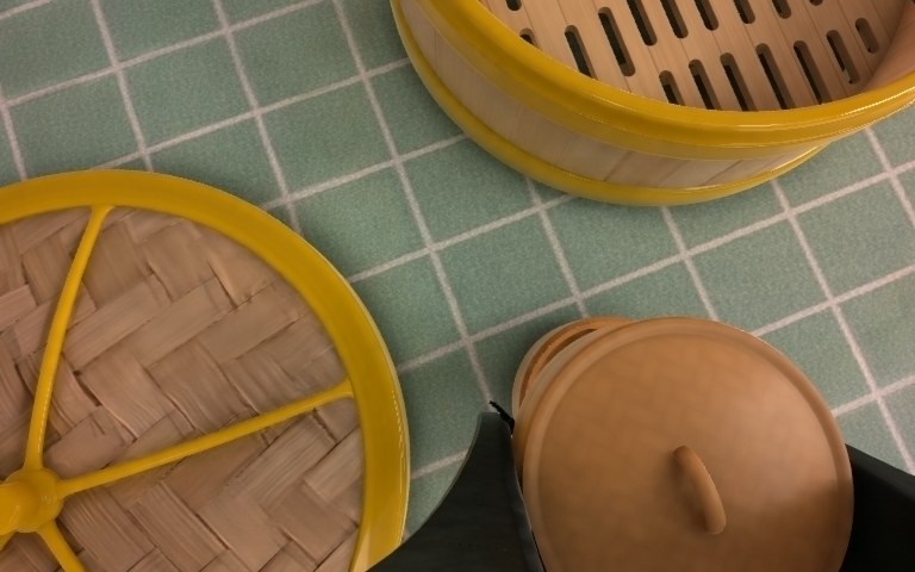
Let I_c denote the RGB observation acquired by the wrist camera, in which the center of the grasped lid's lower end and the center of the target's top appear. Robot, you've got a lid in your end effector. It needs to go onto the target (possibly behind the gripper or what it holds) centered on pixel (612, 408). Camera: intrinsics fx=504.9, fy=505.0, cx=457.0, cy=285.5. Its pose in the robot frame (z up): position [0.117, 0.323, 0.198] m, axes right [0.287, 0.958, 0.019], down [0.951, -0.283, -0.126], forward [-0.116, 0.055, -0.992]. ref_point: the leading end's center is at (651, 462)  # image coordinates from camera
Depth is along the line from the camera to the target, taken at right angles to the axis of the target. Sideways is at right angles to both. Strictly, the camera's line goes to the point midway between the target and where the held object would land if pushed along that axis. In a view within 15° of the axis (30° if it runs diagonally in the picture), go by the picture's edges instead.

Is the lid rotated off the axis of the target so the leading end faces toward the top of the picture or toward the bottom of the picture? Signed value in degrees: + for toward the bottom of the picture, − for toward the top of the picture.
-1

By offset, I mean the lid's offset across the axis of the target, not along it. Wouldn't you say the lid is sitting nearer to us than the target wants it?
Yes

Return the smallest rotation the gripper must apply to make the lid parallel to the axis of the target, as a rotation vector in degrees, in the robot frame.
[-1, 0, 0]

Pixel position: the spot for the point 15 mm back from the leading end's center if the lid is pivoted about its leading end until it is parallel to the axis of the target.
(682, 479)

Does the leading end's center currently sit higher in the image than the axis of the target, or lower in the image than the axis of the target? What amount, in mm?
Lower, 8.7 mm

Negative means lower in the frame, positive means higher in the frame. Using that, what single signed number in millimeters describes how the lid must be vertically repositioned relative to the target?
+8.7 mm

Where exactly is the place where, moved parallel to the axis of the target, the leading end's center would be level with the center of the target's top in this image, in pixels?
(582, 424)

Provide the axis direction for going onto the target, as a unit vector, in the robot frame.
[0.00, 0.00, -1.00]

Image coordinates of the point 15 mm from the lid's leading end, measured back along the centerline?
(681, 480)

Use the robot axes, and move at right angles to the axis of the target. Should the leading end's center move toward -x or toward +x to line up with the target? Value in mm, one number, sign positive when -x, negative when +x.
1.8

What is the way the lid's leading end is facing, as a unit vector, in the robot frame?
[0.00, 0.01, -1.00]

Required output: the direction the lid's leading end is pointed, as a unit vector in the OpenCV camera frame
[0.00, 0.12, 0.99]

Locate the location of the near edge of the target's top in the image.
(531, 372)

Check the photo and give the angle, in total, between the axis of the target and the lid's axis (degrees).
1°
